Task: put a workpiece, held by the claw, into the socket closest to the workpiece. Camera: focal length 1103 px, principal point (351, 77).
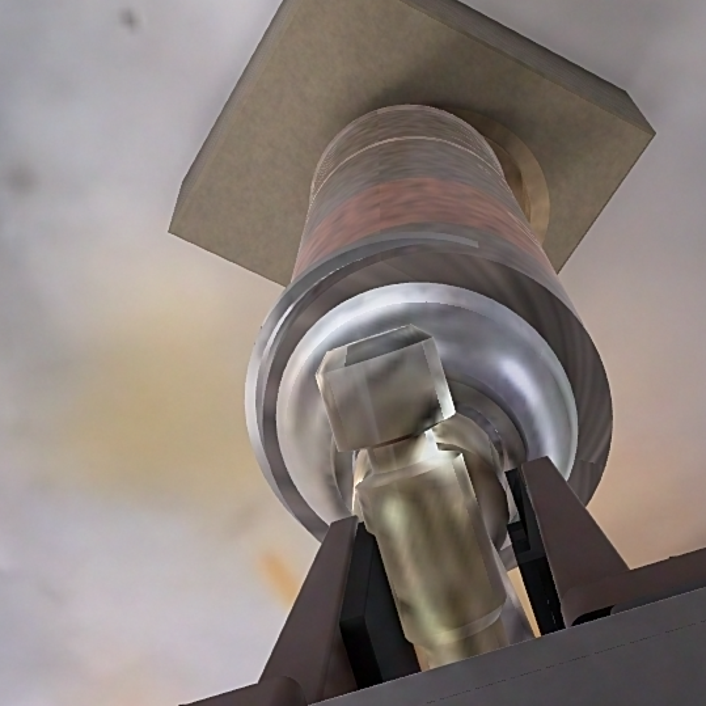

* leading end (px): (408, 201)
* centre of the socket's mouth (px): (433, 215)
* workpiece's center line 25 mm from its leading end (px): (410, 220)
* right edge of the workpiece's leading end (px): (505, 184)
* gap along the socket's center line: 21 mm
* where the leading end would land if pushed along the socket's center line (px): (404, 174)
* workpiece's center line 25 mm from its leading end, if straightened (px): (413, 237)
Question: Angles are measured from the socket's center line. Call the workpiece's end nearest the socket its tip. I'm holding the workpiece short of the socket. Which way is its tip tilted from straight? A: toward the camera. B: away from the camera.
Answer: B
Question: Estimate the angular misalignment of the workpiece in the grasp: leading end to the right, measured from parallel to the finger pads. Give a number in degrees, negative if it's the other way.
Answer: 1
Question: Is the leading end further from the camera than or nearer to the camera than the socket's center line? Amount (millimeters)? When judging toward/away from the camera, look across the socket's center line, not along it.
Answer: nearer, 18 mm
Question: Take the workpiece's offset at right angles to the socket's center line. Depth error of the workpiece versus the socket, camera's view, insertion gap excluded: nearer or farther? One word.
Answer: nearer
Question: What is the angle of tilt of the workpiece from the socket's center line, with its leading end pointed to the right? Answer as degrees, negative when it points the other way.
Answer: 0
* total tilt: 13 degrees
